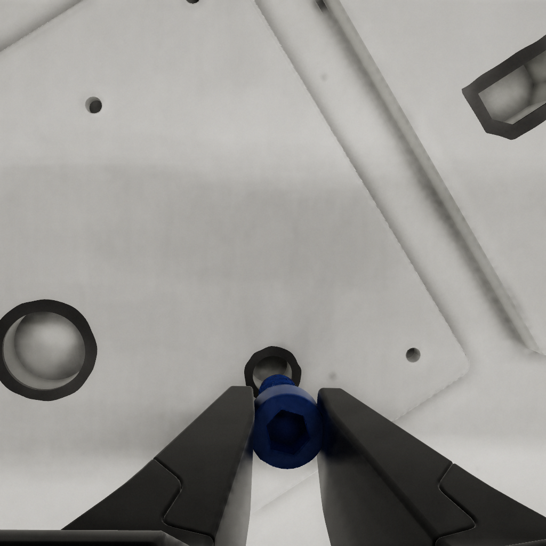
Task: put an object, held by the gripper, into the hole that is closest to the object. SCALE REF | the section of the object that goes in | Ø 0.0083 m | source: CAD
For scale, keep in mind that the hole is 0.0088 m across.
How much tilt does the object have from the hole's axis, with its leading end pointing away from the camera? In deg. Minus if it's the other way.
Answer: 5.0
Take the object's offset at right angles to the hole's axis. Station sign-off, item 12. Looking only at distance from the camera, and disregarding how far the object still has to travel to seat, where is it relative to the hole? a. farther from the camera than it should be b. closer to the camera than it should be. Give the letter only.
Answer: a
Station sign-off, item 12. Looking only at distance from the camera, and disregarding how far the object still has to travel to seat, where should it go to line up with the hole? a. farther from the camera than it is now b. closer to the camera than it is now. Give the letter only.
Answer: b
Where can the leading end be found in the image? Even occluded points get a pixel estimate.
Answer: (277, 392)
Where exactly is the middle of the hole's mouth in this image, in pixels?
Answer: (272, 375)
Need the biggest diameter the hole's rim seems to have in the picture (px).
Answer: 40
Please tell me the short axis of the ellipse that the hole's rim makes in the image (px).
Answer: 38
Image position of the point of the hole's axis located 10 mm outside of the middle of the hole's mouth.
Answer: (277, 388)
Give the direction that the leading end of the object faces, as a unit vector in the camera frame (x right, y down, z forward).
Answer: [-0.06, -0.03, 1.00]
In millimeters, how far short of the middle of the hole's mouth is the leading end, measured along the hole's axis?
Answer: 5 mm
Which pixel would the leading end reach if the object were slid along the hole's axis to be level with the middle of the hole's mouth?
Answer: (275, 386)
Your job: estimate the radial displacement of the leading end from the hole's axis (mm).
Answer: 3
